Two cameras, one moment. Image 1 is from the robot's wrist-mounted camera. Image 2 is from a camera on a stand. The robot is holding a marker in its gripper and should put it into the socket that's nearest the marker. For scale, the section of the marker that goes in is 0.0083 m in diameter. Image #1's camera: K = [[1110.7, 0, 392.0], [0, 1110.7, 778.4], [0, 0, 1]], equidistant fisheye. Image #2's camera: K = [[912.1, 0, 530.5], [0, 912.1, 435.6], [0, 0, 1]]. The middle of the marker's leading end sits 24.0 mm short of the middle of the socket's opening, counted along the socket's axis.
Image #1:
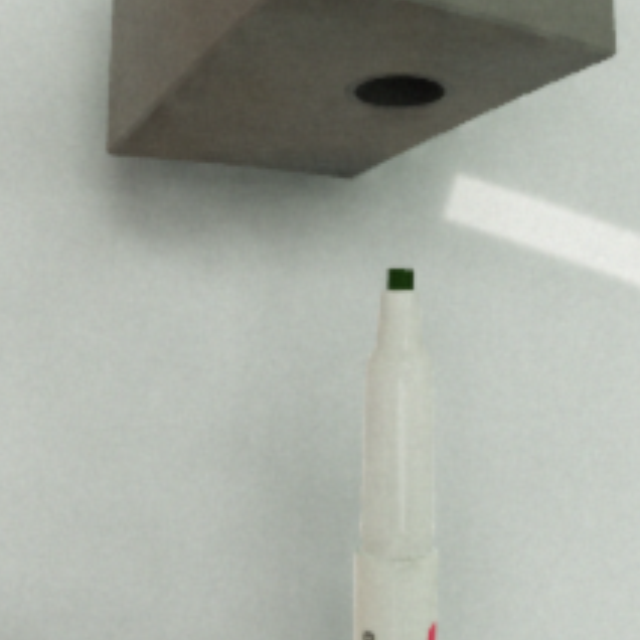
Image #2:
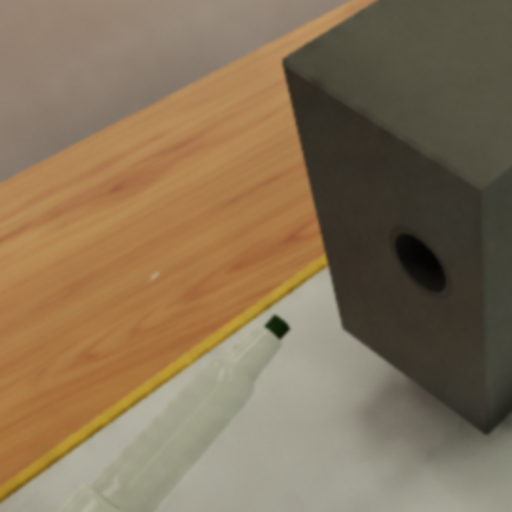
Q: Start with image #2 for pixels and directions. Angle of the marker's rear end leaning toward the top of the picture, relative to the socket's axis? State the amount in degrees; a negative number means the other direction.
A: -9
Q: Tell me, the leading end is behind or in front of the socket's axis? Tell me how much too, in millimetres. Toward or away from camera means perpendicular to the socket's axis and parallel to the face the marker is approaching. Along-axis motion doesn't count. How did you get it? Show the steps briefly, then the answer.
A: Image #2: leading end at (281, 322), socket at (420, 263)
Image #1: leading end at (400, 269), socket at (399, 92)
Let g be the gap along the axis, d the offset away from image #2's camera, and s the offset downward in image #2
s ≈ -5.8 mm
In image #2 it looks 20.2 mm out along the axis: 0.89 g + 0.45 d + 0.01 s = 20.2
In image #1 it looks 0.0 mm across the axis (right is positive): -0.91 d + 0.41 s = 0.0
Solving: g = 24.1 mm, d = -2.6 mm
=> 2.6 mm in front
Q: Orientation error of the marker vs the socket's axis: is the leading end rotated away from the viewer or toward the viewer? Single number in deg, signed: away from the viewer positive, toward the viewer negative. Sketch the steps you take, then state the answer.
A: If it were straight, the marker would be seen about 72° from end-on
It's seen about 77° from end-on
Its rear end leans 77 - 72 = 5° away from the viewer, so its leading end points toward the viewer
=> -5
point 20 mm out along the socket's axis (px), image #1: (400, 247)
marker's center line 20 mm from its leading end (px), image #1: (398, 443)
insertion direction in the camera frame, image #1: [0.00, -0.97, -0.25]
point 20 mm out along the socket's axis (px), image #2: (325, 340)
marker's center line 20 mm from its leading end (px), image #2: (183, 431)
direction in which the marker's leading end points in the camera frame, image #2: [0.57, -0.76, 0.29]
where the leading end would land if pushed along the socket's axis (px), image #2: (402, 228)
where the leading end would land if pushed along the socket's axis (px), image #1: (399, 73)
